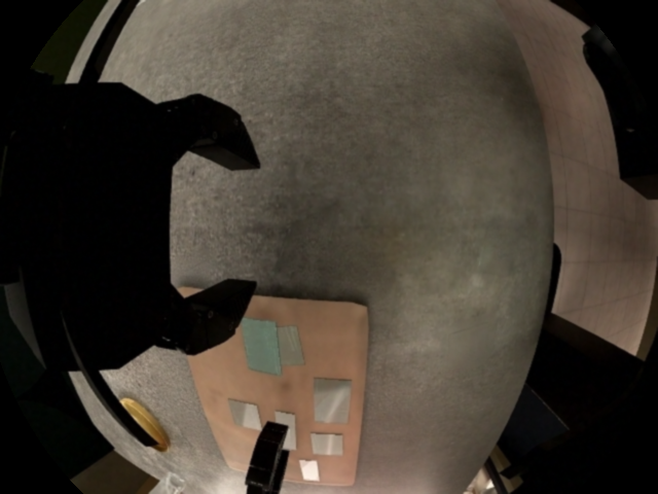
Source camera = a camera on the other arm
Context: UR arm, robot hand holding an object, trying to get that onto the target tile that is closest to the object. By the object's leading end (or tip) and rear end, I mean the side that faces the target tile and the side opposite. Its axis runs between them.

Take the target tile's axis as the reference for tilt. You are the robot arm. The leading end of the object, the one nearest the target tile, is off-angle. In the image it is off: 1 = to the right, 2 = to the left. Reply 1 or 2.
2
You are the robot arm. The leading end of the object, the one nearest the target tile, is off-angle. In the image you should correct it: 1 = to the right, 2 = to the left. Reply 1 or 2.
1
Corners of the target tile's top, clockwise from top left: (274, 410), (295, 414), (296, 450), (278, 447)
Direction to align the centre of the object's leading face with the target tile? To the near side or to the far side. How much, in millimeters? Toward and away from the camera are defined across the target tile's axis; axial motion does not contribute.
Can't tell exactly from this view: somewhere between 4.0 mm to the near side and 7.0 mm to the far side. I'd look again from closer, or from another side.
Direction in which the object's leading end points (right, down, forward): [0.08, -0.31, 0.95]
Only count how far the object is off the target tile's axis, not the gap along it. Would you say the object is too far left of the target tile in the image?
Yes
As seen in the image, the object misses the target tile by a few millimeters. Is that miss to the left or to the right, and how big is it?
To the left, 4.3 mm
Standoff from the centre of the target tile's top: 12.4 mm
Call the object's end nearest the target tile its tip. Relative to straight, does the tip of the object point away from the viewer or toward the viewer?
toward
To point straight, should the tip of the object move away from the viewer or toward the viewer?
away
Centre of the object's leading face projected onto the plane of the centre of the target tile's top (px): (283, 431)
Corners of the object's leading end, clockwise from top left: (269, 422), (290, 426), (291, 449), (273, 445)
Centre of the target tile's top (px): (286, 432)
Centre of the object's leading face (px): (281, 437)
